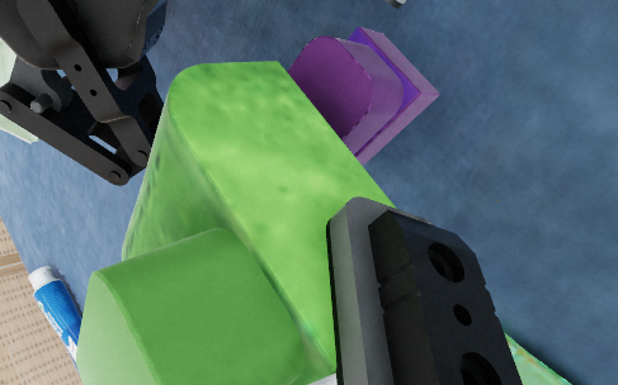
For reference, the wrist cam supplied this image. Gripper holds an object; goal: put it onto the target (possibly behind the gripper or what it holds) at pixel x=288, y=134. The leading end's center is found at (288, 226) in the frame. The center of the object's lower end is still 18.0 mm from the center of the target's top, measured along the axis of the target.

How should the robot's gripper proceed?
Tilt the object's back end 3° up in the image and 8° towards the camera, pivoting on its leading end. Move the object 28 mm up in the image and 6 mm away from the camera. Then push it straight on.
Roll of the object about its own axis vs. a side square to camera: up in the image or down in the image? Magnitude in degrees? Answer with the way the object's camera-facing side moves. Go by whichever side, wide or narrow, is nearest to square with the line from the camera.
Up, 17°
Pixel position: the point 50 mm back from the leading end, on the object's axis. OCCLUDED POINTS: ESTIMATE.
(122, 297)
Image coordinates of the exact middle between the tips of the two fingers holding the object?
(293, 296)
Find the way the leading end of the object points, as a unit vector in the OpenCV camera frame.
[0.75, -0.27, 0.60]
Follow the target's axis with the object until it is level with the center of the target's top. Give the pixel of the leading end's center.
(321, 213)
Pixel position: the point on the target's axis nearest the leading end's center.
(251, 137)
